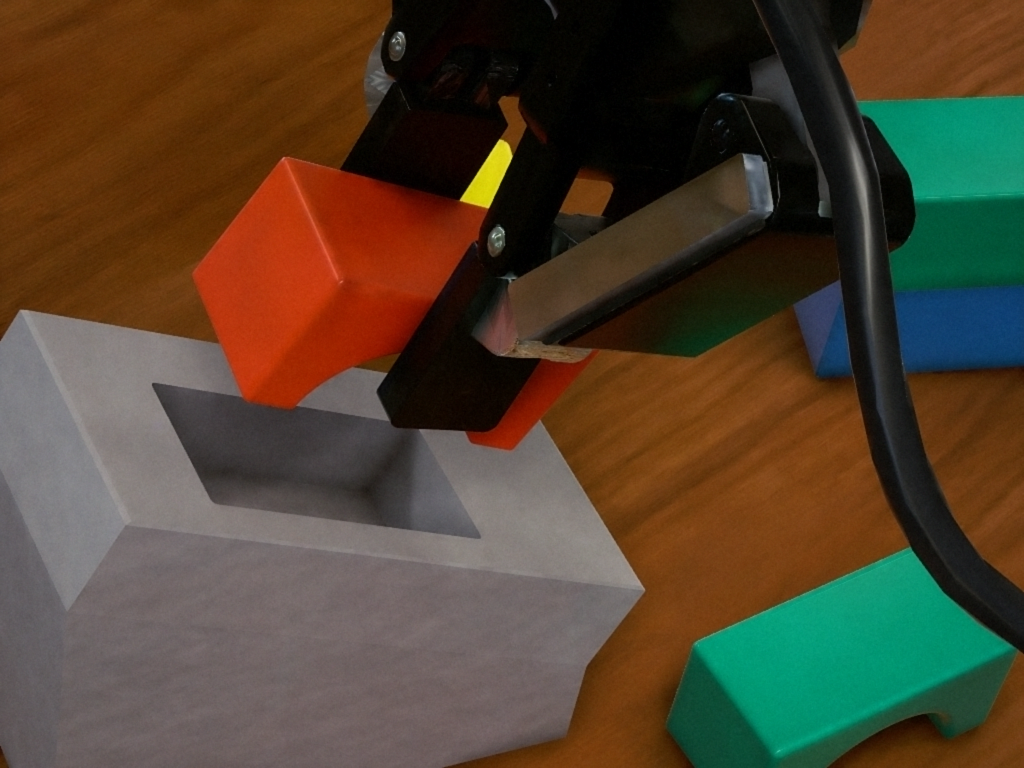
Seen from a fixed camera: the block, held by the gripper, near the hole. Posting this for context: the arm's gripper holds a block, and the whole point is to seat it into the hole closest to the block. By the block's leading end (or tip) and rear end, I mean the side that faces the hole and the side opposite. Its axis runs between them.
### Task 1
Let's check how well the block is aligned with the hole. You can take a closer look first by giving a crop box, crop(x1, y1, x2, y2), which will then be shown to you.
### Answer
crop(0, 90, 620, 710)
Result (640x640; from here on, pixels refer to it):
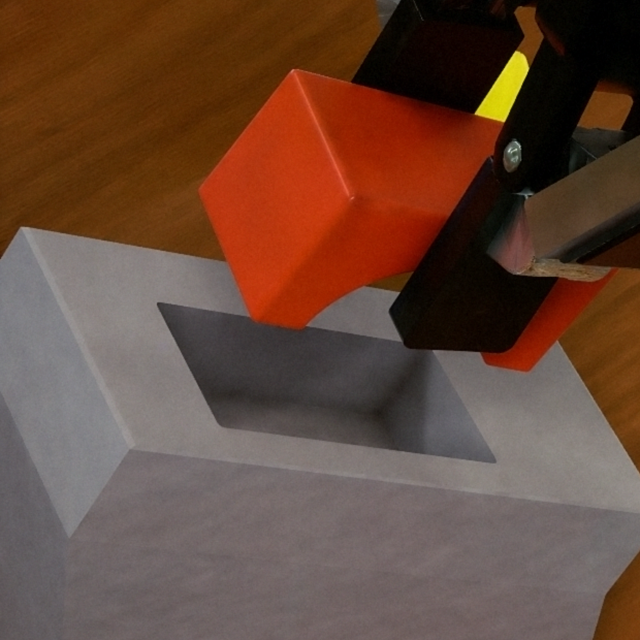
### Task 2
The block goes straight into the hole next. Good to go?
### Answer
Not yet. Swing the block's rear end 4.5° to the left and 3.1° away from the viewer, pivoting on its leading end. Move the block 5 mm to the right and 6 mm away from the viewer. Then push it straight in.
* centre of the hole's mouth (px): x=330, y=384
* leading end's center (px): x=365, y=284
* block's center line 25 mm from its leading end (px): x=450, y=183
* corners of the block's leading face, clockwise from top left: x=194, y=189, x=469, y=249, x=529, y=376, x=249, y=323
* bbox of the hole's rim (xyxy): [154, 301, 499, 464]
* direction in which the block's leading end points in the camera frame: [-0.58, 0.65, 0.49]
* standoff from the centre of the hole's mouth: 23 mm
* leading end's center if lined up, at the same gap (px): x=397, y=288
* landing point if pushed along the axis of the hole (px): x=297, y=381
